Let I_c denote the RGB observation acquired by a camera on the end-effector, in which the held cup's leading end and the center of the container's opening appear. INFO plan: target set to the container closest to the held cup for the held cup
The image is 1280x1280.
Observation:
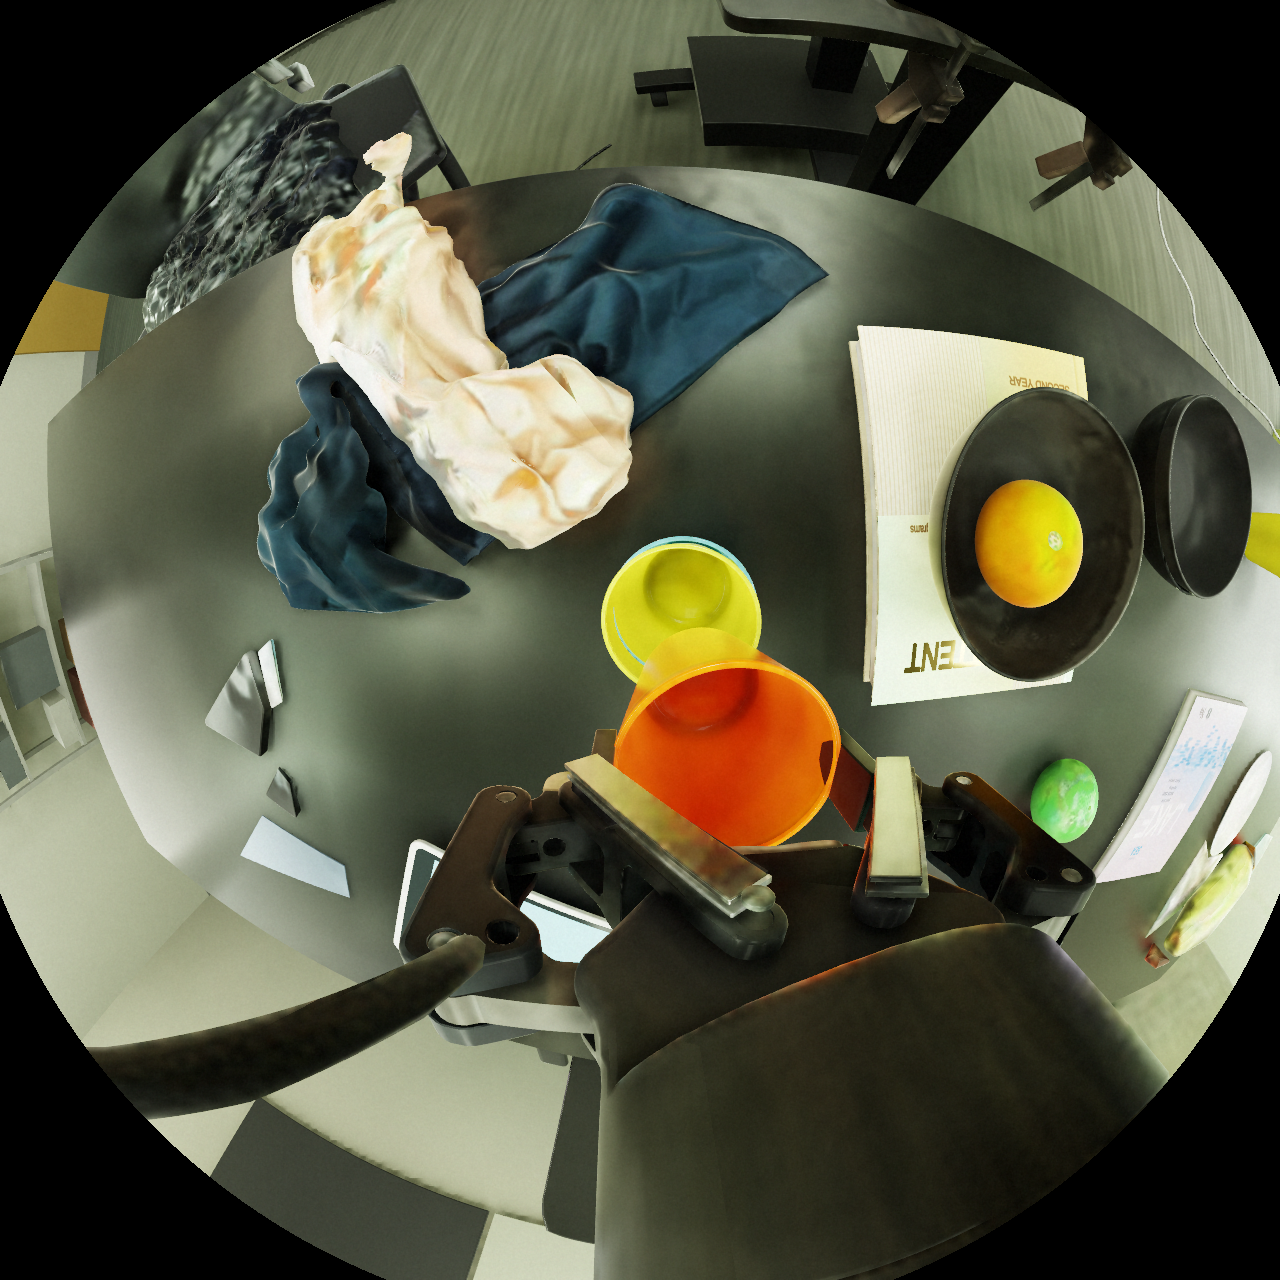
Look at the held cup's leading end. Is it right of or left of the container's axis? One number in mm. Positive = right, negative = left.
11.6
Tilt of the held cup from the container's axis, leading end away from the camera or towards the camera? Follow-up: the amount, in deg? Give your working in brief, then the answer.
Leading end at [698, 681]
50 mm back along its center line: [714, 728]
If it were straight, that would be at [696, 734]
The difference has a component of 7.7 px towards the camera
At about 2.22 px/mm, that's 7.7 / 2.22 = 3.5 mm
Its tail end leans asin(3.5 / 50) = 4° that way, so its leading end points away from the camera
Answer: 4 deg away
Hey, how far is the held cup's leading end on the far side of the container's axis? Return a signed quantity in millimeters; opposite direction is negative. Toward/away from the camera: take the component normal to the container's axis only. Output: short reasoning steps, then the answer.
Leading end at [698, 681], container at [680, 624]
Gap along the axis ≈ 6.2 mm
Pushed straight in, it lands at [699, 676]
Its miss has a component of 49.9 px away from the camera
Scale that way ≈ 1.92 px/mm
Offset = 49.9 / 1.92 = 26.0 mm
Answer: 26.0
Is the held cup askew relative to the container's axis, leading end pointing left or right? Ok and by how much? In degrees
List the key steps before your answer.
Leading end at [698, 681]
50 mm back along its center line: [714, 728]
If it were straight, that would be at [696, 734]
The difference has a component of 17.7 px right
At about 2.56 px/mm, that's 17.7 / 2.56 = 6.9 mm
Its tail end leans asin(6.9 / 50) = 8° that way, so its leading end points left
Answer: 8 deg left
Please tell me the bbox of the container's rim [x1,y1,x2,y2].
[605, 548, 756, 694]
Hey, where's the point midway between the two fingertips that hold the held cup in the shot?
[718, 746]
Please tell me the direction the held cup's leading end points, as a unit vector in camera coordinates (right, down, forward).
[-0.01, -0.28, 0.96]
